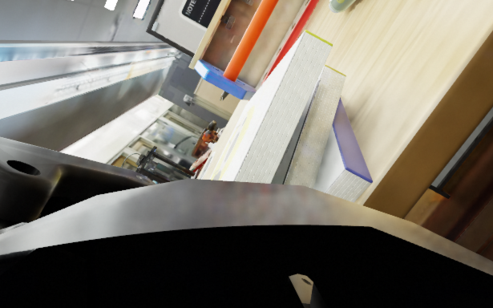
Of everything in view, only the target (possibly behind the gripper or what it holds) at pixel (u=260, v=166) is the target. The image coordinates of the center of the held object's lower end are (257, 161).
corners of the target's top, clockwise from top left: (325, 62), (273, 216), (207, 250), (253, 140)
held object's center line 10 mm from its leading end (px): (240, 152)
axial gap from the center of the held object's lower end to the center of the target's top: 8 mm
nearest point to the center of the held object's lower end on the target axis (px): (247, 160)
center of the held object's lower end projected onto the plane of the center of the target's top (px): (272, 168)
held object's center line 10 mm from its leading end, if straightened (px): (240, 152)

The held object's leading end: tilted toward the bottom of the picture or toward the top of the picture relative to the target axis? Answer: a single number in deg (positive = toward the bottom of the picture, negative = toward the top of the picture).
-1

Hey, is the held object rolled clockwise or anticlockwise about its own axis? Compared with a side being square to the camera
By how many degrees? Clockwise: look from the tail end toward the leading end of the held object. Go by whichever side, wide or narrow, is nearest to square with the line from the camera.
anticlockwise, 15 deg

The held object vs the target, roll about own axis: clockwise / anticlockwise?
clockwise

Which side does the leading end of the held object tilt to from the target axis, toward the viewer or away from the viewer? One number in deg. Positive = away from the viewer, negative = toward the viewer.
-1

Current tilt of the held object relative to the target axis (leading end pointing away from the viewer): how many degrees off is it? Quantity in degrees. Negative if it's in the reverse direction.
-1

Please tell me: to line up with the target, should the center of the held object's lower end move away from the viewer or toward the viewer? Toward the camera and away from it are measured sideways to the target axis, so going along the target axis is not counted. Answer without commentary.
away
